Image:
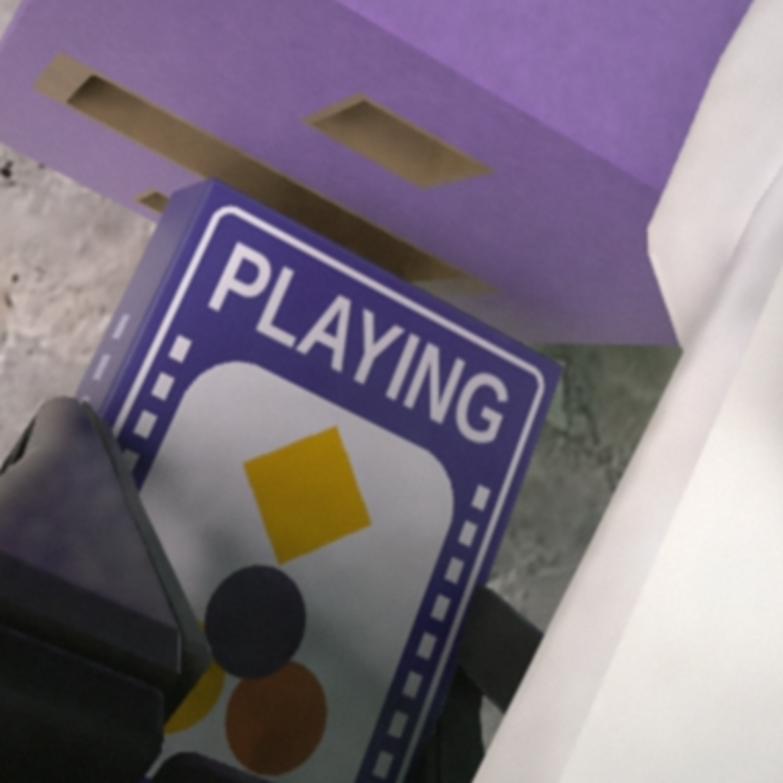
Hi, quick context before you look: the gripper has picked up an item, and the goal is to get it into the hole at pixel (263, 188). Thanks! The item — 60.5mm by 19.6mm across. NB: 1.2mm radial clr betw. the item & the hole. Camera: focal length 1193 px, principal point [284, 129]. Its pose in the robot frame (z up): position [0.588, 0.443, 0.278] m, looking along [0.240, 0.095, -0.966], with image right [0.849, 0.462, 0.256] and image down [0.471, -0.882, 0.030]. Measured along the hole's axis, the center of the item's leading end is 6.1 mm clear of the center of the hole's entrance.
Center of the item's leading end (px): [368, 276]
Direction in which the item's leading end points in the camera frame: [0.40, -0.87, 0.30]
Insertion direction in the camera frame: [0.40, -0.87, 0.29]
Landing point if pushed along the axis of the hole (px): [383, 239]
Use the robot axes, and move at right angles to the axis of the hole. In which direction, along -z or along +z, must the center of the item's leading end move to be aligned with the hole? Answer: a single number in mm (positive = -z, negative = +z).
6.6
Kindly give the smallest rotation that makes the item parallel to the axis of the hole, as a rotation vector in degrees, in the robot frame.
[0, 0, 0]
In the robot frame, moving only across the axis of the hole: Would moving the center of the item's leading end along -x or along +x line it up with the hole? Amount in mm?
18.3 mm -x
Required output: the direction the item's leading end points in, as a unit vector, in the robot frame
[0.00, 0.98, -0.21]
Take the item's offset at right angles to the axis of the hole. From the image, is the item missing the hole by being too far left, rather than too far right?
No
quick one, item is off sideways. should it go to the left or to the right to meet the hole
to the left
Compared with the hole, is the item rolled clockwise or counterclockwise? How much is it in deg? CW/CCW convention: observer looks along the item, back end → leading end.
1° clockwise
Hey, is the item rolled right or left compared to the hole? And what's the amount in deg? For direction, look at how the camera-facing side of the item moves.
1° right
